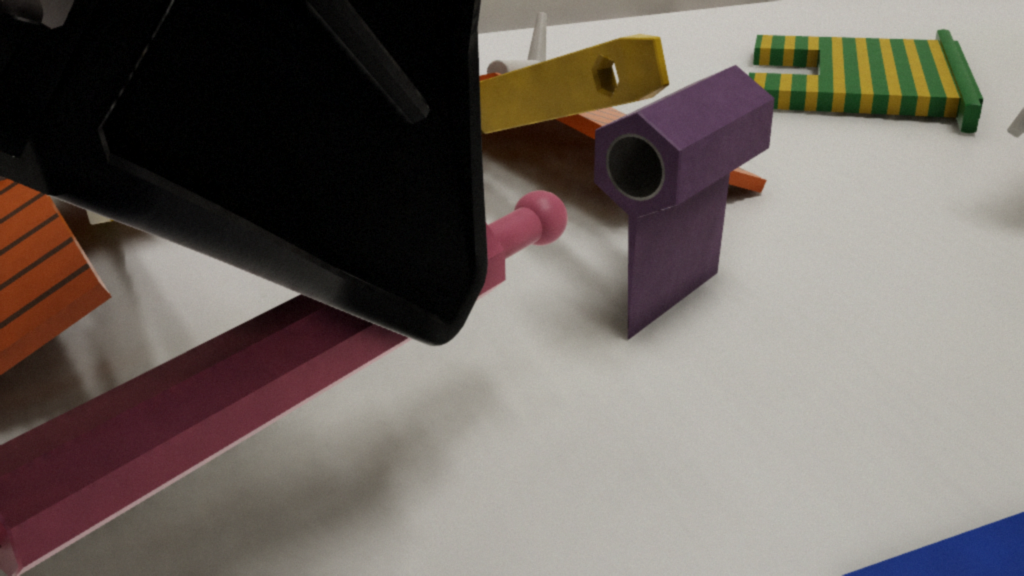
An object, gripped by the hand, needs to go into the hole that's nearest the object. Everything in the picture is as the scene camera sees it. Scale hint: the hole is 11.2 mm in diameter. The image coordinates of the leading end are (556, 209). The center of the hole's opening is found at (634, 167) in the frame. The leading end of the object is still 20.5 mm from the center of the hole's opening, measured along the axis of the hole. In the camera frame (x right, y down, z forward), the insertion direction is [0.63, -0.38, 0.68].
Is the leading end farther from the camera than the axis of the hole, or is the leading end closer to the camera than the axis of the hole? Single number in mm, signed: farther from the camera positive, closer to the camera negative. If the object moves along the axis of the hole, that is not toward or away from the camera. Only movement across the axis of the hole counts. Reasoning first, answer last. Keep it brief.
Leading end at (556, 209), hole at (634, 167)
Gap along the axis ≈ 20.5 mm
Pushed straight in, it lands at (625, 171)
Its miss has a component of 10.5 px farther from the camera
Scale that way ≈ 4.47 px/mm
Offset = 10.5 / 4.47 = 2.3 mm
Answer: 2.3

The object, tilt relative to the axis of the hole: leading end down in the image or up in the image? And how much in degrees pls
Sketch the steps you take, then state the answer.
Leading end at (556, 209)
50 mm back along its center line: (330, 333)
If it were straight, that would be at (329, 332)
The difference has a component of 1.3 px down in the image
At about 7.6 px/mm, that's 1.3 / 7.6 = 0.2 mm
Its rear end leans asin(0.2 / 50) = 0° that way
Answer: 0°

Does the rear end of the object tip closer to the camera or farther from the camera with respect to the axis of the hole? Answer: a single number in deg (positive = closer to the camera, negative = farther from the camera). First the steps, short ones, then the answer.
Leading end at (556, 209)
50 mm back along its center line: (330, 333)
If it were straight, that would be at (329, 332)
The difference has a component of 0.5 px closer to the camera
At about 4.17 px/mm, that's 0.5 / 4.17 = 0.1 mm
Its rear end leans asin(0.1 / 50) = 0° that way
Answer: 0

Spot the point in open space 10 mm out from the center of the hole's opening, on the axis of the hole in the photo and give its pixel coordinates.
(602, 184)

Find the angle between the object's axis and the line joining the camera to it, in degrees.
43

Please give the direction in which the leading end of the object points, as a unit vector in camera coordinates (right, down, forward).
[0.63, -0.38, 0.68]

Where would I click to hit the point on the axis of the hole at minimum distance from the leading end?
(566, 204)
